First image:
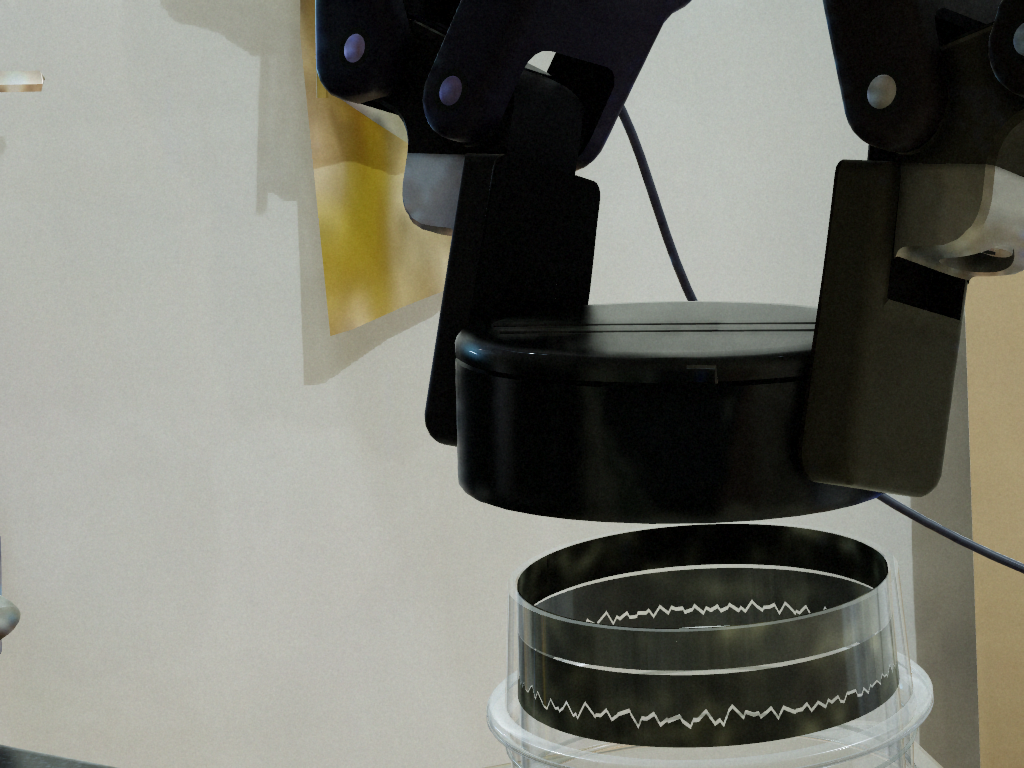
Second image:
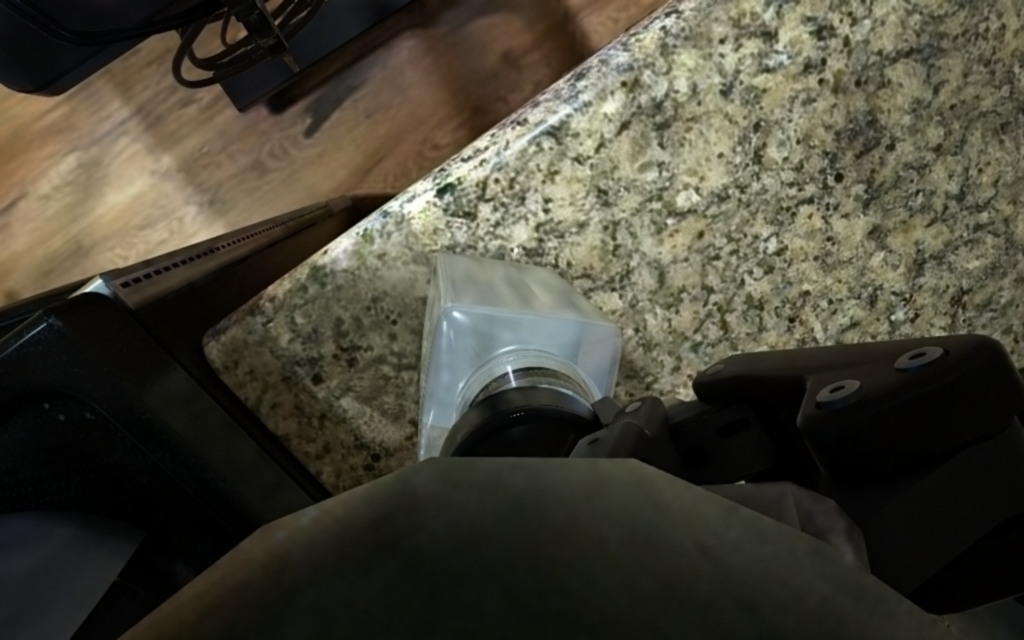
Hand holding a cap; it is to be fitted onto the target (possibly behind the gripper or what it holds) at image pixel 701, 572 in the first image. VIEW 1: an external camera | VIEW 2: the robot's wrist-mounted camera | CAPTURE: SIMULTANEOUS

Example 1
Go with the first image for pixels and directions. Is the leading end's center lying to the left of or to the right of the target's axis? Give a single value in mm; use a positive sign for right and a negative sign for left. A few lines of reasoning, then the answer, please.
Leading end at (676, 480), target at (701, 572)
Gap along the axis ≈ 10.7 mm
Pushed straight on, it lands at (681, 563)
Its miss has a component of 19.7 px left
Scale that way ≈ 8.02 px/mm
Offset = 19.7 / 8.02 = 2.5 mm
Answer: -2.5
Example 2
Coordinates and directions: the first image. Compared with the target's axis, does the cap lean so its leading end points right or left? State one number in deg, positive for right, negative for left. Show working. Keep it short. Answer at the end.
Leading end at (676, 480)
10 mm back along its center line: (676, 401)
If it were straight, that would be at (672, 402)
The difference has a component of 3.5 px right
At about 8.06 px/mm, that's 3.5 / 8.06 = 0.4 mm
Its tail end leans asin(0.4 / 10) = 2° that way, so its leading end points left
Answer: -2
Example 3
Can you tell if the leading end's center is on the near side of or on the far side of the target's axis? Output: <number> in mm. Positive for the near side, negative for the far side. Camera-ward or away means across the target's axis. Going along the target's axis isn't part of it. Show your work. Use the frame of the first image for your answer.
The first image: leading end at (676, 480), target at (701, 572)
The second image: leading end at (526, 470), target at (537, 450)
Let g be the gap along the axis, d the offset away from the first image's camera, and s the offset to the right in the first image
s ≈ -2.5 mm
In the first image it looks 11.7 mm out along the axis: 0.96 g + 0.28 d = 11.7
In the second image it looks -5.3 mm across the axis (right is positive): -0.73 d + 0.68 s = -5.3
Solving: g = 10.7 mm, d = 4.9 mm
Answer: -4.9
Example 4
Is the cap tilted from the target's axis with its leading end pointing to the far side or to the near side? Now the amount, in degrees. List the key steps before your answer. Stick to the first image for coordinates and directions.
If it were straight, the cap would be seen about 76° from end-on
It's seen about 79° from end-on
Its tail end leans 79 - 76 = 3° to the far side, so its leading end points to the near side
Answer: Near side, 3 degrees
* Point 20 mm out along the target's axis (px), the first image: (693, 415)
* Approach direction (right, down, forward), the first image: [0.07, 0.98, 0.21]
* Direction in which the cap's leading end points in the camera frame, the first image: [0.02, 0.99, 0.15]
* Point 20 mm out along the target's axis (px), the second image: (550, 485)
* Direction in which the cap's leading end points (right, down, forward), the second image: [-0.11, -0.21, 0.97]
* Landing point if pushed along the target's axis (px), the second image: (521, 452)
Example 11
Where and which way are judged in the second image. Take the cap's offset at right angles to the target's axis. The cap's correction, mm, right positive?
5.3 mm
